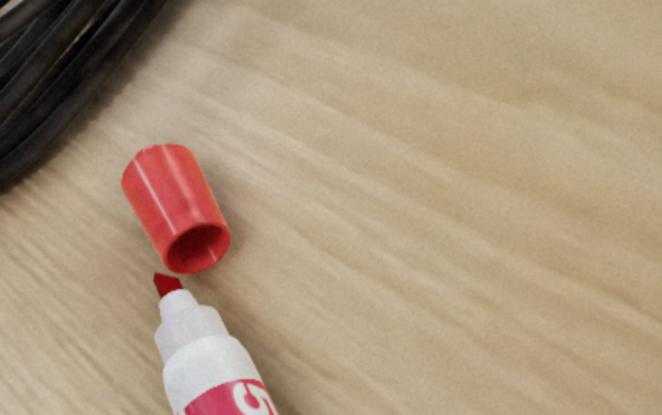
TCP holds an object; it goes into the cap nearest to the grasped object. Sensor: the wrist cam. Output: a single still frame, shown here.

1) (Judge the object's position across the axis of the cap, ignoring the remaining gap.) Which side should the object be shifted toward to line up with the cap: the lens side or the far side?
the far side

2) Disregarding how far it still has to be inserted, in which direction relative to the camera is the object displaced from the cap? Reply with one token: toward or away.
toward

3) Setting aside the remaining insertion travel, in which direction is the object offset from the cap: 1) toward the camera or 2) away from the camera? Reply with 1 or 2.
1

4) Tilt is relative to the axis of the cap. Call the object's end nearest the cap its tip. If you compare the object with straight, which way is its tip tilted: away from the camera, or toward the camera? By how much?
Toward the camera, 4 degrees

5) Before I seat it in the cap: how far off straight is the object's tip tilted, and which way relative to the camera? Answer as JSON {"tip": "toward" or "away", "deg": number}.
{"tip": "toward", "deg": 4}

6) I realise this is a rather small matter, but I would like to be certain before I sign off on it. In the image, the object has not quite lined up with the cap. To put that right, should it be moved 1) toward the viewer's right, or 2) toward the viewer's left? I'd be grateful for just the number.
1
